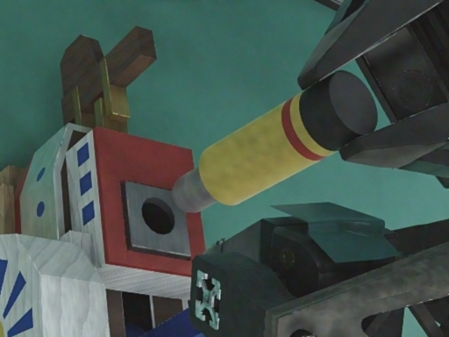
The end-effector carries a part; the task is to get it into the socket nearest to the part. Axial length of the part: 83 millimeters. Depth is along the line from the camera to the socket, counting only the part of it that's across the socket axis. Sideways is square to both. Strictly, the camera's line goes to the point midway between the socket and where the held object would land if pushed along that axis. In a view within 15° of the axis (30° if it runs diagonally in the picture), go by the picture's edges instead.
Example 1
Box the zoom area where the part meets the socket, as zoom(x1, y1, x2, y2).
zoom(130, 100, 310, 280)
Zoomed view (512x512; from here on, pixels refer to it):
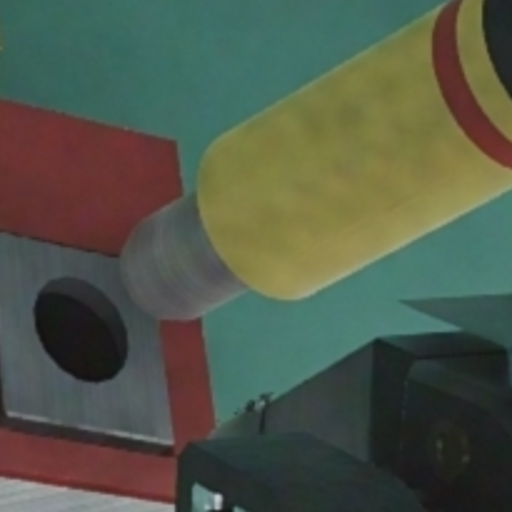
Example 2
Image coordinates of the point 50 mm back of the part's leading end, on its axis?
(429, 123)
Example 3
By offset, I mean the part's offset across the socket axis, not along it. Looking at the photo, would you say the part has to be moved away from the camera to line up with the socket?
No
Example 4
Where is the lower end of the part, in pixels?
(155, 276)
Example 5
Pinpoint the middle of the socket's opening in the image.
(81, 329)
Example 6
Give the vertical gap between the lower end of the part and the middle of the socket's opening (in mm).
13.6 mm
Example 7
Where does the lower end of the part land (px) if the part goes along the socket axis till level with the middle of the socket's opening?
(94, 321)
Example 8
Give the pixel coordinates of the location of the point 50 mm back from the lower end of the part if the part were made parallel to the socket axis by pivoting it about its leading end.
(409, 93)
